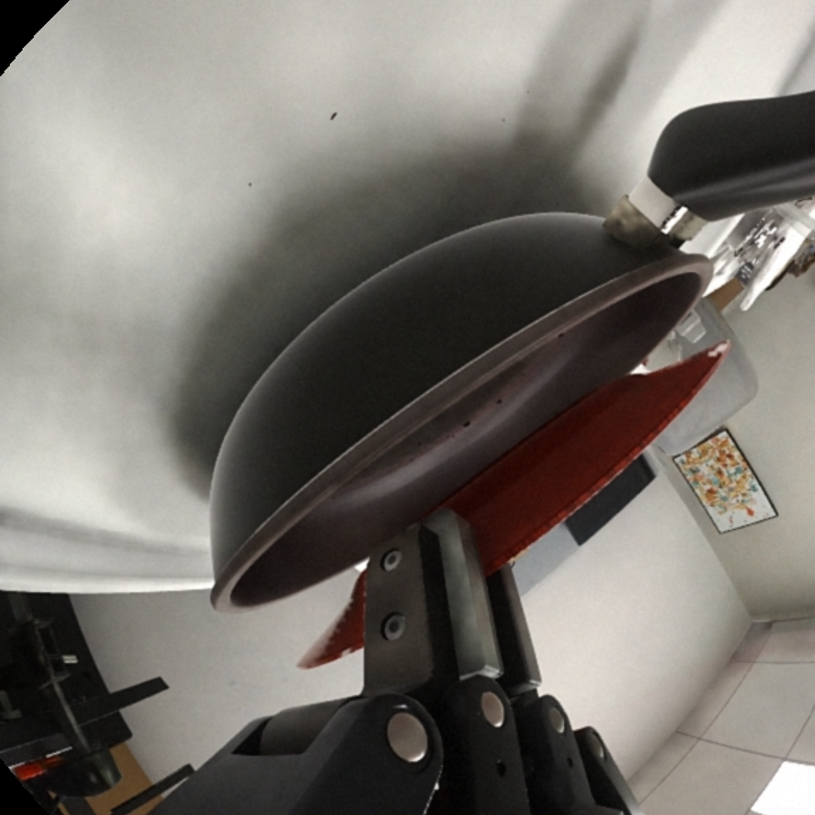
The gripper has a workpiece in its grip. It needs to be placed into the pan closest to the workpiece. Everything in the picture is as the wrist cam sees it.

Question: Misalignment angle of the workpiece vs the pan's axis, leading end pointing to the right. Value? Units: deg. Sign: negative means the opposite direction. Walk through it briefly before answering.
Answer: Leading end at [493, 478]
20 mm back along its center line: [516, 509]
If it were straight, that would be at [515, 510]
The difference has a component of 1.4 px to the right
At about 1.93 px/mm, that's 1.4 / 1.93 = 0.7 mm
Its tail end leans asin(0.7 / 20) = 2° that way, so its leading end points to the left
So: -2
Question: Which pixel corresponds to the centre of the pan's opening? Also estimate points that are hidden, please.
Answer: [486, 469]
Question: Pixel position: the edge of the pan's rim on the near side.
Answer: [445, 412]
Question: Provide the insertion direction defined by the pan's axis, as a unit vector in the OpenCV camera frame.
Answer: [-0.55, -0.79, 0.25]
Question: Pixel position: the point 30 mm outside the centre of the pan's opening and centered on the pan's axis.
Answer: [516, 512]
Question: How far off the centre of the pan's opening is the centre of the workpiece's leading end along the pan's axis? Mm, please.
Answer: 7.7 mm
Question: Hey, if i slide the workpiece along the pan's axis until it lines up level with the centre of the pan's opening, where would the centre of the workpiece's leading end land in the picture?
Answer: [485, 466]
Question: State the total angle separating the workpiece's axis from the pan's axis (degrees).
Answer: 2°
